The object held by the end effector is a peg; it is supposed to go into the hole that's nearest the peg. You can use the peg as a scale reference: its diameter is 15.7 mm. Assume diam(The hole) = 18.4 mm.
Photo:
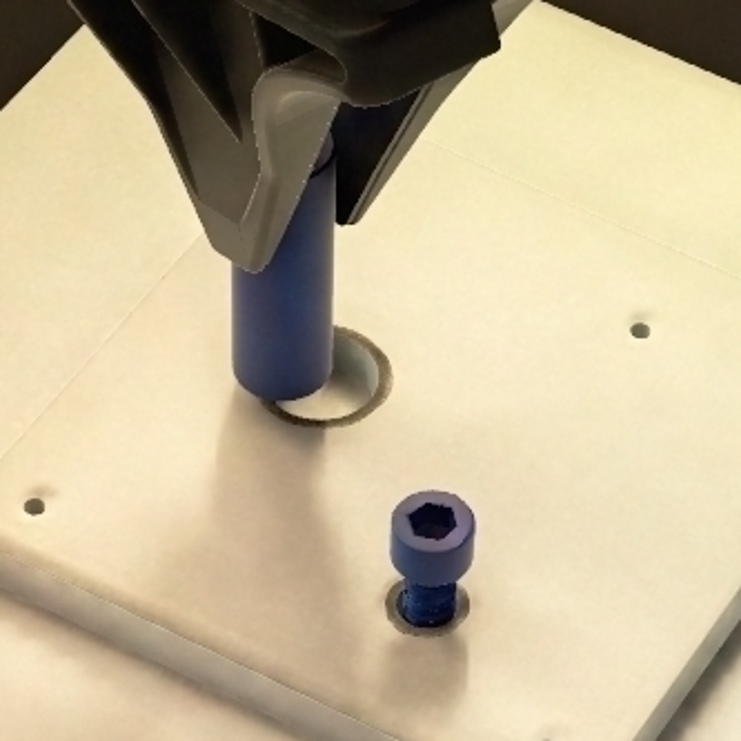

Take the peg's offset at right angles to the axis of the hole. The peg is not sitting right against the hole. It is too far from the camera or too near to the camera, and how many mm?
Too near to the camera, by 2.3 mm.
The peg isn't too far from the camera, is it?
No, it isn't.
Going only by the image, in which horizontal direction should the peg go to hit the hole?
Rightward
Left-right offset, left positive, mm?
6.0 mm
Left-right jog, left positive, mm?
-6.0 mm
